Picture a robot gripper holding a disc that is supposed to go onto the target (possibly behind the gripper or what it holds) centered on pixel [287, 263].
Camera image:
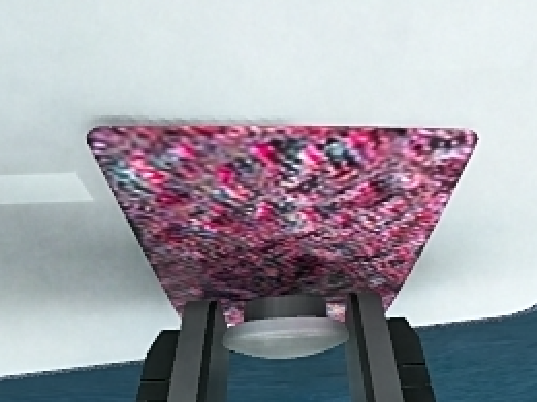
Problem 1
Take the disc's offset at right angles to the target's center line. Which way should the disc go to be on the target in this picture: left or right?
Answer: right

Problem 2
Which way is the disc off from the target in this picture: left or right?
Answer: left

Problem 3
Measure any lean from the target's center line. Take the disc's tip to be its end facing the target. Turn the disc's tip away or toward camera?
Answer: away

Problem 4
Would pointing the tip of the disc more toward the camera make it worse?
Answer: Yes

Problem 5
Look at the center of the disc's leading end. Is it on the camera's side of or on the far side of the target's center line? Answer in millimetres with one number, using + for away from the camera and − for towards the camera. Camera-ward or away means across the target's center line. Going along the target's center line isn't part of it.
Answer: 12

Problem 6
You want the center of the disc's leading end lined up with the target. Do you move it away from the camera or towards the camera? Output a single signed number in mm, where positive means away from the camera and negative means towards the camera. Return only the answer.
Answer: -12
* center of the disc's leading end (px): (285, 303)
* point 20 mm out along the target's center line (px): (291, 357)
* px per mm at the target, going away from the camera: 2.1
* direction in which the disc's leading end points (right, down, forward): [-0.06, -0.93, 0.36]
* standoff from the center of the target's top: 4 mm
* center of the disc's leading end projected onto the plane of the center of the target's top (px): (284, 286)
